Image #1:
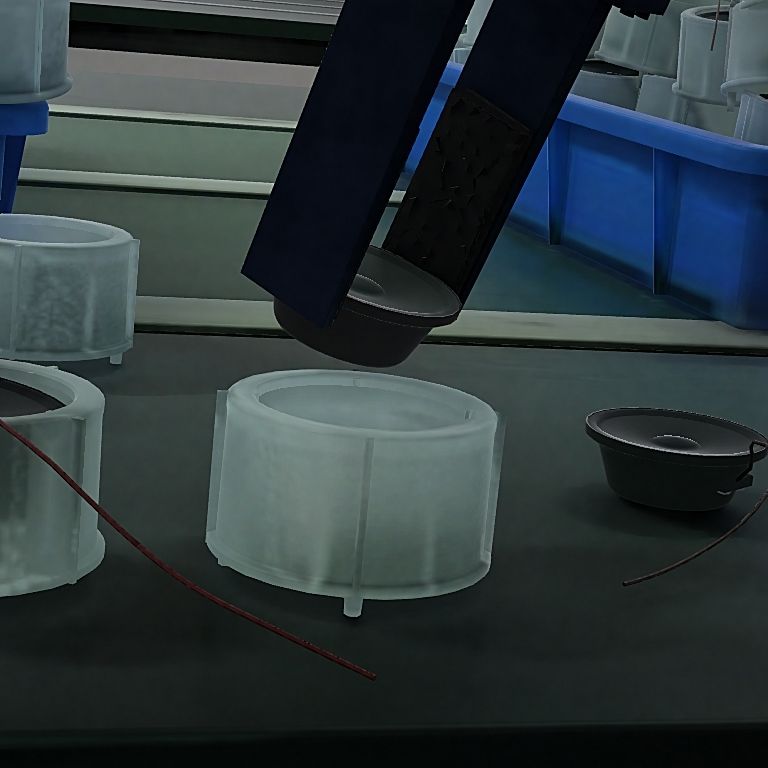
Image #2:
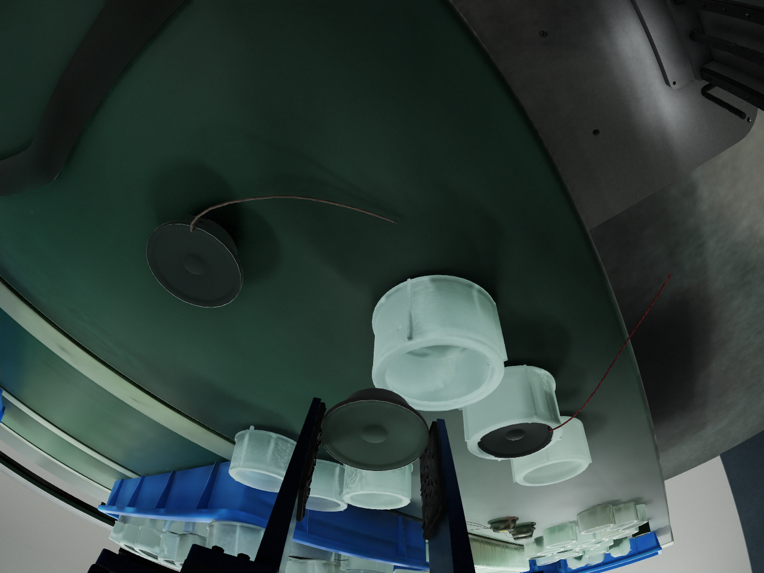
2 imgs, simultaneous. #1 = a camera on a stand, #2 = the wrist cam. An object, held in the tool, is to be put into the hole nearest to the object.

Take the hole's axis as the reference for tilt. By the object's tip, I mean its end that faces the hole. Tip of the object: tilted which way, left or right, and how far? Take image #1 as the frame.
15° to the left
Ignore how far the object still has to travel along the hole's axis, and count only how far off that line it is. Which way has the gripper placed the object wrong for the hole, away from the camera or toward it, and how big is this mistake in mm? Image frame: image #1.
Away from the camera, 35.2 mm.
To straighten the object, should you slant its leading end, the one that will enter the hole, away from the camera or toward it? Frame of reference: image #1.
toward
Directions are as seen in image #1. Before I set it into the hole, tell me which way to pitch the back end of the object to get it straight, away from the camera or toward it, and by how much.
Away from the camera by 7°
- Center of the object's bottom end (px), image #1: [337, 341]
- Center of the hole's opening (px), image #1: [362, 400]
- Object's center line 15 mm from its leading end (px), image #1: [357, 287]
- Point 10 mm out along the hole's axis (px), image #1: [366, 358]
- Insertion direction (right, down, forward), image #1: [-0.10, 0.97, 0.22]
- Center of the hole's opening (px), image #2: [438, 379]
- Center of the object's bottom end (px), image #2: [376, 410]
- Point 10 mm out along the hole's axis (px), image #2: [439, 397]
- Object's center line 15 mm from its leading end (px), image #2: [374, 432]
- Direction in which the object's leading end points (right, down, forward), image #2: [0.04, -0.44, 0.90]
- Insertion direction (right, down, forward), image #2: [0.05, -0.67, 0.74]
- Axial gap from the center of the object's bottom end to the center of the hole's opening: 6.0 mm
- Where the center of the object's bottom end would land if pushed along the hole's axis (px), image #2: [377, 400]
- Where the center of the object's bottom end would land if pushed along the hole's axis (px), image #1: [334, 364]
